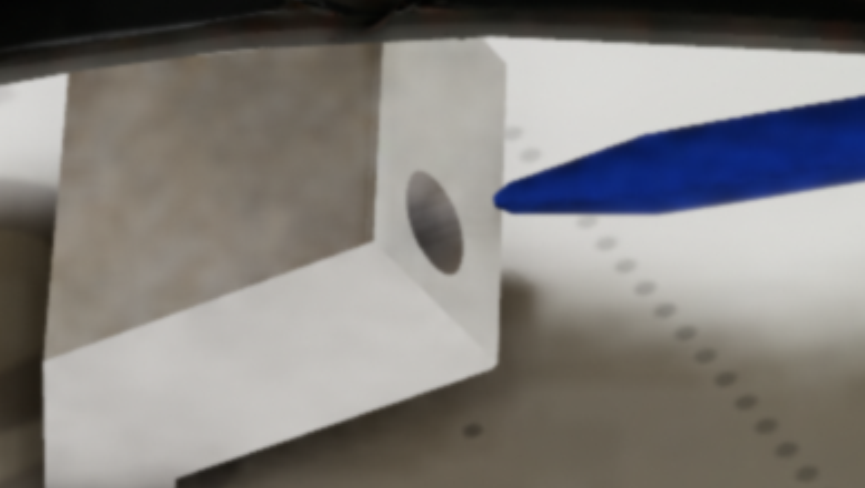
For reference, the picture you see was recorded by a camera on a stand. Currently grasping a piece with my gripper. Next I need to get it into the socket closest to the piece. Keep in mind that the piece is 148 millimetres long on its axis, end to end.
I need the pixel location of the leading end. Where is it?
(495, 201)
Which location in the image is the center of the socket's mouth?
(434, 222)
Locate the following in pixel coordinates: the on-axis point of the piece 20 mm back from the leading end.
(750, 157)
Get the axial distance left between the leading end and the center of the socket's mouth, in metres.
0.005 m
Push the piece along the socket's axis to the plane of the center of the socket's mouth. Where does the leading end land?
(444, 220)
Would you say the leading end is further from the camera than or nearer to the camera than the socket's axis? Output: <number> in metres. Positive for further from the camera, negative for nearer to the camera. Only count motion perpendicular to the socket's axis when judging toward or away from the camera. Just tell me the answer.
0.002
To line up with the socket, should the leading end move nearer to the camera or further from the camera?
Nearer
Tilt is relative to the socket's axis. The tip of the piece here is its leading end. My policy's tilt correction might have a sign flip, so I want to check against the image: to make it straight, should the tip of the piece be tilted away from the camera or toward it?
The tip should be tilted away from the camera.
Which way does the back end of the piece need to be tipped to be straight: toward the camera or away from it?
The back end needs to be tipped toward the camera.
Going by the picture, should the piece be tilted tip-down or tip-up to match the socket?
tip-down
